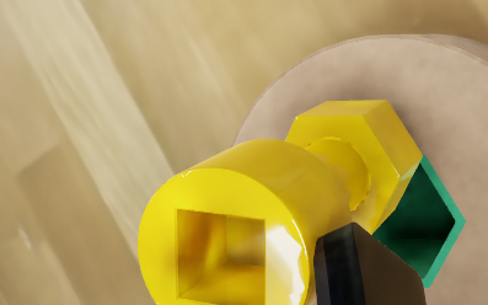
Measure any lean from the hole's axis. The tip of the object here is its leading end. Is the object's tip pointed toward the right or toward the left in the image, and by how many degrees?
Toward the right, 3°
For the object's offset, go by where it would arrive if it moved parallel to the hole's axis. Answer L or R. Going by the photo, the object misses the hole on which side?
L
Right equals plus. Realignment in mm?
6.1 mm
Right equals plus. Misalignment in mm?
-6.1 mm
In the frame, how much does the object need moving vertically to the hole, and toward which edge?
14.9 mm, toward the bottom edge
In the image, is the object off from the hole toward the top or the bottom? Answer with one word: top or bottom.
top
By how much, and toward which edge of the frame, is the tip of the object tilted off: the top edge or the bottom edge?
6° toward the top edge
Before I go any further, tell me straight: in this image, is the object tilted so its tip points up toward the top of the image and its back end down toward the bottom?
Yes
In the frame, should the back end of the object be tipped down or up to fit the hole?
up
